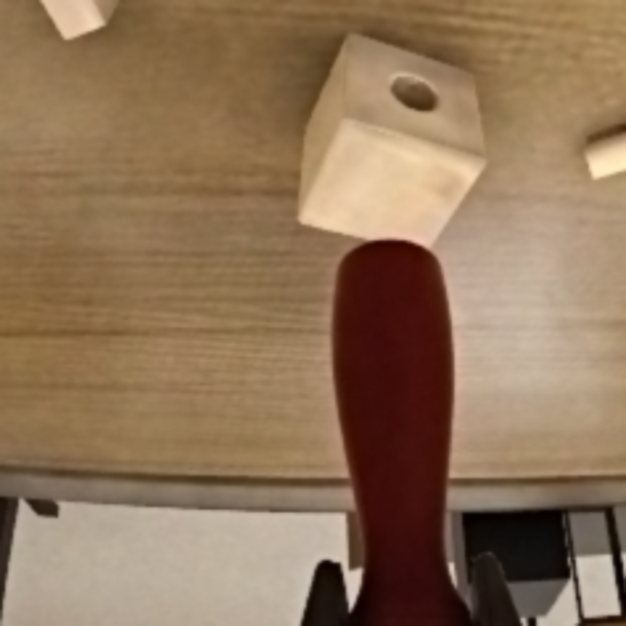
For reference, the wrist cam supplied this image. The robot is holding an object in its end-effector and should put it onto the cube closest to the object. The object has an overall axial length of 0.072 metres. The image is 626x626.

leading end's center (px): (389, 272)
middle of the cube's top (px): (388, 195)
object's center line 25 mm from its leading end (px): (394, 403)
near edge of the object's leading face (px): (388, 235)
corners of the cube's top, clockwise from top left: (342, 120), (489, 164), (426, 257), (295, 224)
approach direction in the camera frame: [-0.09, -0.80, 0.59]
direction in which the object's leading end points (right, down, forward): [-0.10, -0.79, 0.60]
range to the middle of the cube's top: 15.1 cm
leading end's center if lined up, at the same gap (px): (389, 300)
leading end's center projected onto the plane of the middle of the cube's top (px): (388, 166)

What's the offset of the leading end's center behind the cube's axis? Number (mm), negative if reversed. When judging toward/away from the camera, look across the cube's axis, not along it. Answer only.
-7.6

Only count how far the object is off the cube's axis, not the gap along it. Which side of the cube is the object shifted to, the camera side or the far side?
The camera side, 7.6 mm.

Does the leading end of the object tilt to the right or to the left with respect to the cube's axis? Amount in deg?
1° left
